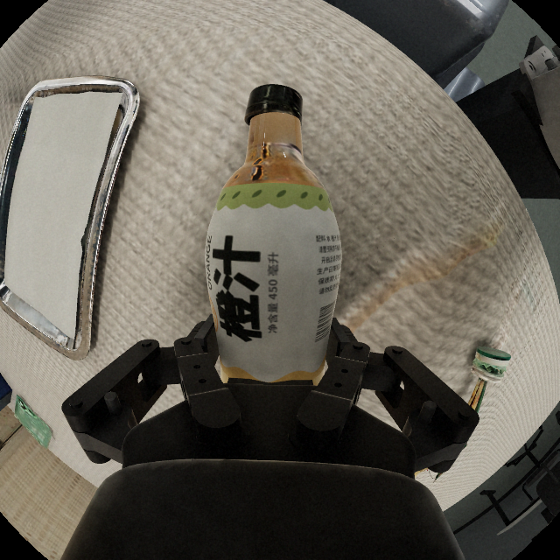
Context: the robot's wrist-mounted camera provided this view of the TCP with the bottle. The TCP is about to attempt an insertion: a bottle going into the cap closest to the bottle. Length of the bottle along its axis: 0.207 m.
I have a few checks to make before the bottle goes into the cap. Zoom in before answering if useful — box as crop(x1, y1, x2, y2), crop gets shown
crop(150, 90, 400, 340)
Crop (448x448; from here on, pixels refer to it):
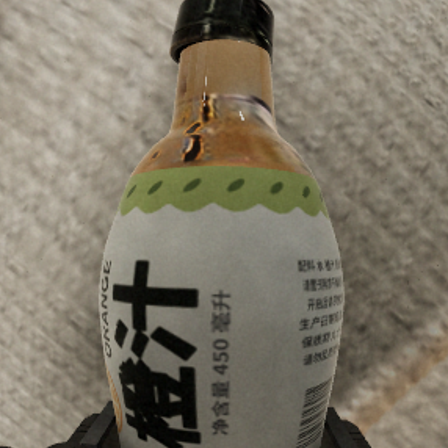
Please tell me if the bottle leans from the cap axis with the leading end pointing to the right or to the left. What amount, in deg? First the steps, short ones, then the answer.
Leading end at [225, 57]
50 mm back along its center line: [222, 222]
If it were straight, that would be at [205, 221]
The difference has a component of 16.8 px to the right
At about 3.53 px/mm, that's 16.8 / 3.53 = 4.8 mm
Its tail end leans asin(4.8 / 50) = 6° that way, so its leading end points to the left
=> Left, 6 deg
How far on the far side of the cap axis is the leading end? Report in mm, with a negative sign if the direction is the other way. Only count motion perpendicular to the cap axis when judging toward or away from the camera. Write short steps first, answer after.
Leading end at [225, 57], cap at [220, 59]
Gap along the axis ≈ 2.0 mm
Pushed straight in, it lands at [225, 51]
Its miss has a component of 8.5 px nearer to the camera
Scale that way ≈ 1.2 px/mm
Offset = 8.5 / 1.2 = 7.1 mm
=> -7.1
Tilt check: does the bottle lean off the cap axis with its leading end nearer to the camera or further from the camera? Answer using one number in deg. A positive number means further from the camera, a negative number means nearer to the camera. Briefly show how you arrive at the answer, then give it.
If it were straight, the bottle would be seen about 68° from end-on
It's seen about 67° from end-on
Its tail end leans 68 - 67 = 1° nearer to the camera, so its leading end points further from the camera
=> +1
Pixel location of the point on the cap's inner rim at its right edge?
[266, 65]
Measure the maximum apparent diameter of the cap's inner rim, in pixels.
93 px
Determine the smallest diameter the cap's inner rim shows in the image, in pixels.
33 px
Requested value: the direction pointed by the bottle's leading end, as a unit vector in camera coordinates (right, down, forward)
[0.01, -0.97, -0.23]
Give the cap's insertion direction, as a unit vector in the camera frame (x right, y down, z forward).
[0.11, -0.97, -0.23]
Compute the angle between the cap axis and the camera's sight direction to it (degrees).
68 deg
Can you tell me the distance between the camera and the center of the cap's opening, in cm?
14.7 cm
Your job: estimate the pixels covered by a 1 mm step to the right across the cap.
3.3
